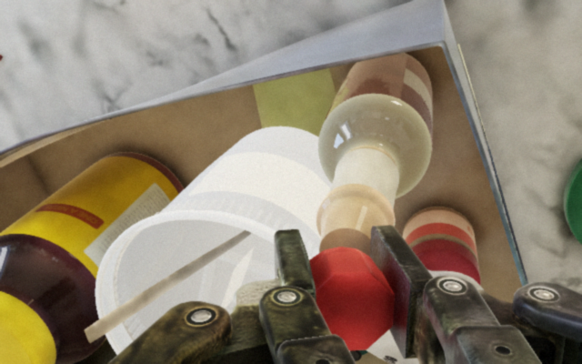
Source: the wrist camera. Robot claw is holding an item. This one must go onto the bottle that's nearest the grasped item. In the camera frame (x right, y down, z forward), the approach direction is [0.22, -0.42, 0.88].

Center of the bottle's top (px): (347, 253)
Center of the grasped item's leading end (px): (339, 285)
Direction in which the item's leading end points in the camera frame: [-0.11, -0.32, 0.94]
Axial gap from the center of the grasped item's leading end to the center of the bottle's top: 16.2 mm
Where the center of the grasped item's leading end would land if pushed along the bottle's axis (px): (347, 254)
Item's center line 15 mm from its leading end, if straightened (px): (331, 318)

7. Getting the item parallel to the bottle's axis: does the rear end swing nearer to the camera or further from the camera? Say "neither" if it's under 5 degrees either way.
Further

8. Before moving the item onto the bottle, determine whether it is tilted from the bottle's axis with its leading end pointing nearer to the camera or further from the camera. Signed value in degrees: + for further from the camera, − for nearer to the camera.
10

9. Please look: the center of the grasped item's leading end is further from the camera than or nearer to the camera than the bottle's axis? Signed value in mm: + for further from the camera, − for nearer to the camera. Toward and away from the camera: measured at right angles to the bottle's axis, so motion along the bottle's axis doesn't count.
0.5

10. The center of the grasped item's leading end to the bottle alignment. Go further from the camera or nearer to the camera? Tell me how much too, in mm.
Nearer, 0.5 mm

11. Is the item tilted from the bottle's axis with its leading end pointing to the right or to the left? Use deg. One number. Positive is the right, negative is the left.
-17

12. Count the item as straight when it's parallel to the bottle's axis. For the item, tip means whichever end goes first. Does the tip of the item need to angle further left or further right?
Further right
